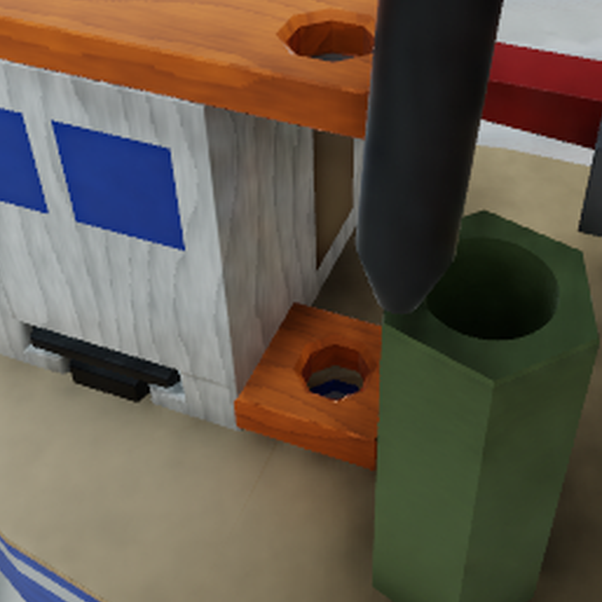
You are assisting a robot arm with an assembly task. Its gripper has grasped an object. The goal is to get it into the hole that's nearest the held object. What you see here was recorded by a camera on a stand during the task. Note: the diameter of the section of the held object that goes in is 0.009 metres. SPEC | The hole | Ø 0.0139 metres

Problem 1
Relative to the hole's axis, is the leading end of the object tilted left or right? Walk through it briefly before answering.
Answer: Leading end at (398, 299)
20 mm back along its center line: (422, 124)
If it were straight, that would be at (407, 124)
The difference has a component of 15.4 px right
At about 12.49 px/mm, that's 15.4 / 12.49 = 1.2 mm
Its tail end leans asin(1.2 / 20) = 3° that way, so its leading end points left
Answer: left
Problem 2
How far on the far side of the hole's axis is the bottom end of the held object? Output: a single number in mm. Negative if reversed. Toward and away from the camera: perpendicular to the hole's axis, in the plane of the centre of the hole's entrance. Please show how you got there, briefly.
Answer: Leading end at (398, 299), hole at (488, 285)
Gap along the axis ≈ 1.7 mm
Pushed straight in, it lands at (397, 312)
Its miss has a component of 36.8 px closer to the camera
Scale that way ≈ 7.61 px/mm
Offset = 36.8 / 7.61 = 4.8 mm
Answer: -4.8
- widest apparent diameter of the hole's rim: 142 px
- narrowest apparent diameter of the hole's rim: 101 px
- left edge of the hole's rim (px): (418, 277)
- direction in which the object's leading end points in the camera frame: [-0.10, 0.82, 0.57]
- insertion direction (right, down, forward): [-0.04, 0.82, 0.57]
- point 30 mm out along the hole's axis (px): (526, 12)
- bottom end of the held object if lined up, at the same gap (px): (490, 273)
